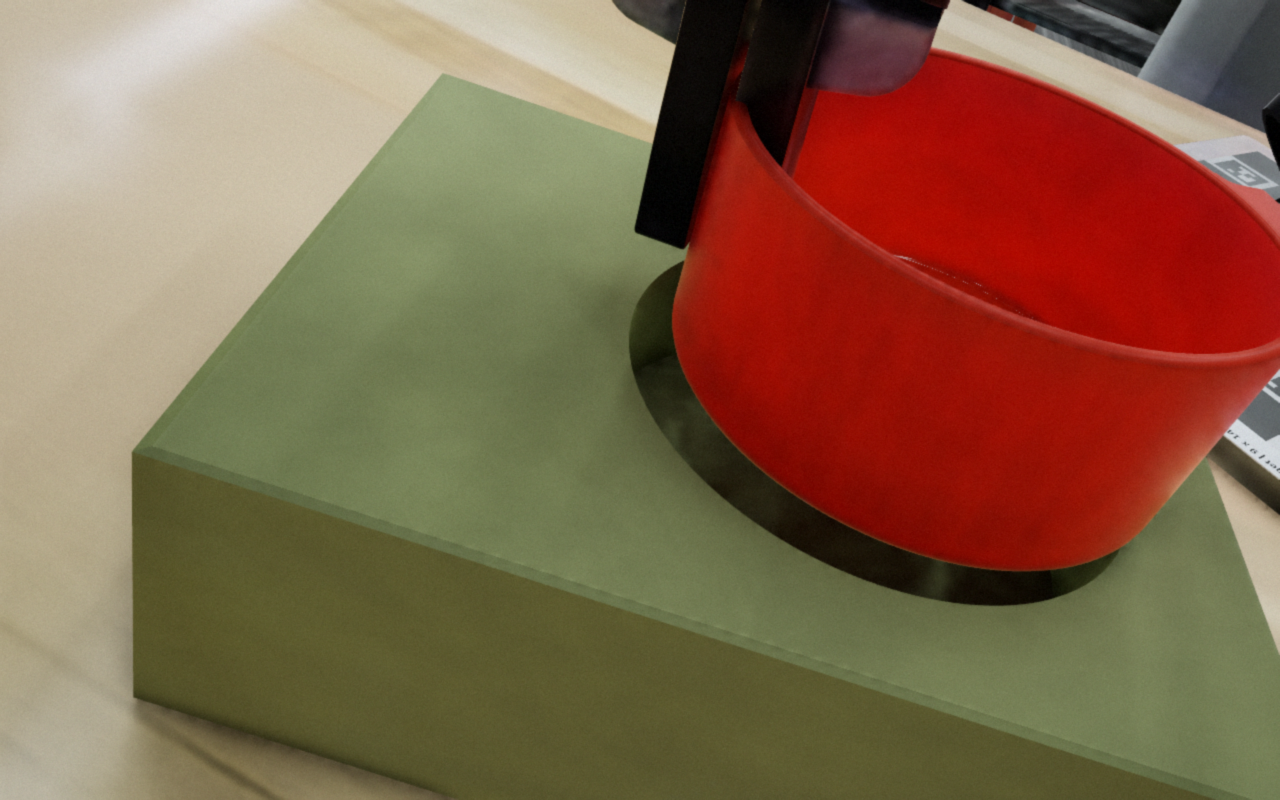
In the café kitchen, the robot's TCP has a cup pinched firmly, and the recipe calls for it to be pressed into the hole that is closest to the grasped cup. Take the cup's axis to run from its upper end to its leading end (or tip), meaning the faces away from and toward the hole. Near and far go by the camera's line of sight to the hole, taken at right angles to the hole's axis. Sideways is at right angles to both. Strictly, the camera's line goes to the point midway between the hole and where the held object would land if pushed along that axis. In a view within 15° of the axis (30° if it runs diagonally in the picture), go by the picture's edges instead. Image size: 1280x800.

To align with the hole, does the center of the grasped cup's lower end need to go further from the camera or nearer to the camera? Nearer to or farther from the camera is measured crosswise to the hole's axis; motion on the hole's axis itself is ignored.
Nearer
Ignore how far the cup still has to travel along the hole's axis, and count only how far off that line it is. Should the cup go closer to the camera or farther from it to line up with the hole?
Closer
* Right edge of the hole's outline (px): (1128, 526)
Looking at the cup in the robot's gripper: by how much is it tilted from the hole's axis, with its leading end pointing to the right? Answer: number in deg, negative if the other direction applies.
1.3
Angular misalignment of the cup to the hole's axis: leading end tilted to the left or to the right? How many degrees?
Right, 1.3°
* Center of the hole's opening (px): (881, 397)
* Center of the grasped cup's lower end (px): (908, 388)
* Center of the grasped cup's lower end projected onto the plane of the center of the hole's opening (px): (904, 395)
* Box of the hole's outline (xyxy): [630, 245, 1128, 604]
